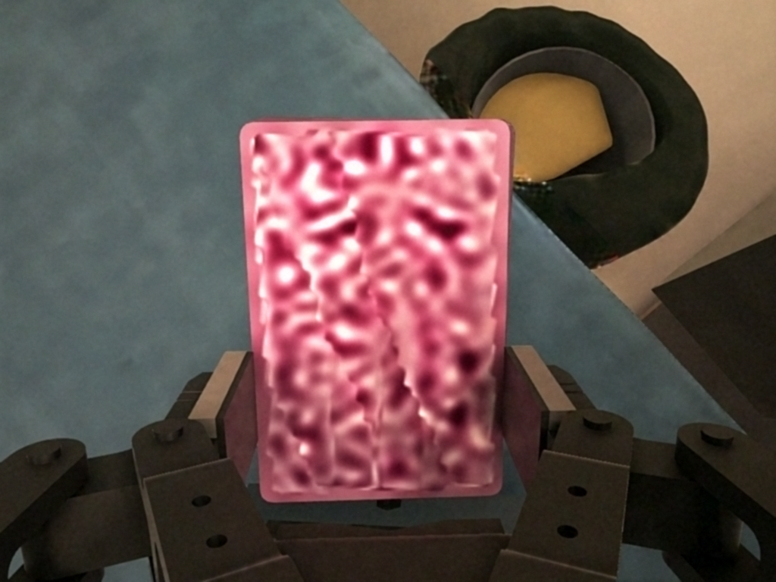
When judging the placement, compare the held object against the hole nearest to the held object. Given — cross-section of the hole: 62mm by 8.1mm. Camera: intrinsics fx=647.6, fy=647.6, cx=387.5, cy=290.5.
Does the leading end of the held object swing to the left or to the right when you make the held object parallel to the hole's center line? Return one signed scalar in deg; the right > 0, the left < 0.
0
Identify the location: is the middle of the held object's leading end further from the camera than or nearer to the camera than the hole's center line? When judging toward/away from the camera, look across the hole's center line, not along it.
further
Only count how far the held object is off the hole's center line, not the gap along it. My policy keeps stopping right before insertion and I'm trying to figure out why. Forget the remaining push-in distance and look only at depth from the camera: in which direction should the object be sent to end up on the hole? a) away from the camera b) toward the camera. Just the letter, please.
b
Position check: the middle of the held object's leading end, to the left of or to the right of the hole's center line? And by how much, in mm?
left, 0.1 mm
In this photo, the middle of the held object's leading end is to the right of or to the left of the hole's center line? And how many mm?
left, 0.1 mm
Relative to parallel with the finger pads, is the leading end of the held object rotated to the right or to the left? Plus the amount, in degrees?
left, 1 deg
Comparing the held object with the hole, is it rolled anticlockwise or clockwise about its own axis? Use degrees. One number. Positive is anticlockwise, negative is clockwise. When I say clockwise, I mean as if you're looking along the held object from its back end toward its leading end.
8
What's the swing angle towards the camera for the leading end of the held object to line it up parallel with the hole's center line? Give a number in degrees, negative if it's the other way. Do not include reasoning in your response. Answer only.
0
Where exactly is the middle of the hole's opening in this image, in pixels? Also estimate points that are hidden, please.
(382, 534)
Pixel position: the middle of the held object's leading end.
(381, 494)
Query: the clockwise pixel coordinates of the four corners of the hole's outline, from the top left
(266, 519), (505, 531), (507, 550), (257, 537)
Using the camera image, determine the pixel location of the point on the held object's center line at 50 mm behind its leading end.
(380, 298)
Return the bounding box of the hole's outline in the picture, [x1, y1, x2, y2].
[257, 519, 507, 550]
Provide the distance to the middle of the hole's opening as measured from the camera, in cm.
17.5 cm
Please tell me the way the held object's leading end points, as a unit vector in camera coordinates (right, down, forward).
[0.00, 0.98, 0.19]
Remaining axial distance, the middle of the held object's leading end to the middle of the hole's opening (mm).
10.7 mm
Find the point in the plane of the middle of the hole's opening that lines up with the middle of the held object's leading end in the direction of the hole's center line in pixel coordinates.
(381, 533)
